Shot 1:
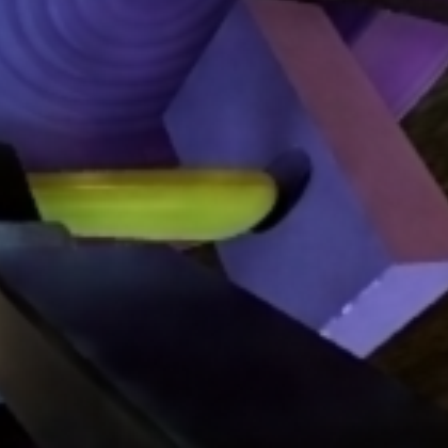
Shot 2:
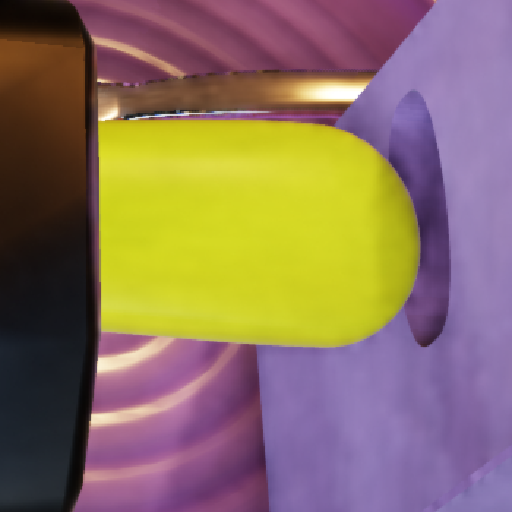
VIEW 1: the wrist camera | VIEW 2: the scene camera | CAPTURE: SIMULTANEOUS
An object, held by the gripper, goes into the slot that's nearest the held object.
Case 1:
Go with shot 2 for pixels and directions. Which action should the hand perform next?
Shift the object 2.2 mm up in the image and 3.0 mm away from the camera. Then guide it straight in.
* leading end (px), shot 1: (268,205)
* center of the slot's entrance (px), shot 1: (276,190)
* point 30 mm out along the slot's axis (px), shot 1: (168,190)
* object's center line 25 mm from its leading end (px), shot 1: (177,204)
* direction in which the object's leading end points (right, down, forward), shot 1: [0.86, 0.08, 0.50]
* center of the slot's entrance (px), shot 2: (418,215)
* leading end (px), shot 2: (416,236)
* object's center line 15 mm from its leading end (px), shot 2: (275,230)
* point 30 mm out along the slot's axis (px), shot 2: (134,196)
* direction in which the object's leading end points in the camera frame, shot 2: [0.91, 0.10, 0.41]
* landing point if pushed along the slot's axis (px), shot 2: (429,237)
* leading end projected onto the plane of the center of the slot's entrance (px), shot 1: (272,205)
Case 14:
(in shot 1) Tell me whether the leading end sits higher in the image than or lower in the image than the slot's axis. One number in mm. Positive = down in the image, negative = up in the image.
3.4
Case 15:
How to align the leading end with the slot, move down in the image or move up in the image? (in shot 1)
up
